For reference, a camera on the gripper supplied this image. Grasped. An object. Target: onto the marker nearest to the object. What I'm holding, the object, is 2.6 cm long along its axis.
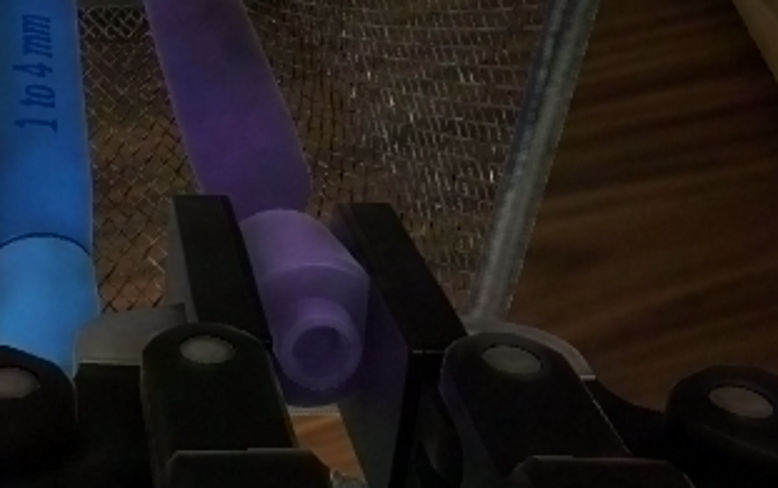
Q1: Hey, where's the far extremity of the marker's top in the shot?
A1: [271, 231]
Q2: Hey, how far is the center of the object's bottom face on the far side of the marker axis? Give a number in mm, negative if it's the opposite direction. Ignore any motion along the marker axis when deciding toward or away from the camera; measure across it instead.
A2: -9
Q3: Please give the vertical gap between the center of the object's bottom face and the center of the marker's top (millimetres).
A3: 29 mm
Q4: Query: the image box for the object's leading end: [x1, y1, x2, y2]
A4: [213, 206, 340, 325]
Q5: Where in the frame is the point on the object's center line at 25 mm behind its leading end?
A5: [317, 350]
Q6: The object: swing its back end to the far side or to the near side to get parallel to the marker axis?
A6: Far side
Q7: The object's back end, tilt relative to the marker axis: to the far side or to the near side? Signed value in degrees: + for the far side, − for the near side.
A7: -17
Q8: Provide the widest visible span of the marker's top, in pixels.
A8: 109 px
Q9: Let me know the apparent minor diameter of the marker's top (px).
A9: 86 px
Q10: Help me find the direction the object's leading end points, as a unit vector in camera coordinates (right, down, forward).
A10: [-0.01, -0.30, 0.95]
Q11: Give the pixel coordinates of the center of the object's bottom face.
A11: [276, 267]
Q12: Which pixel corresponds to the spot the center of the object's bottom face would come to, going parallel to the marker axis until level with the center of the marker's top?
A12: [238, 142]
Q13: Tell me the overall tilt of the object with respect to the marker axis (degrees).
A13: 17°
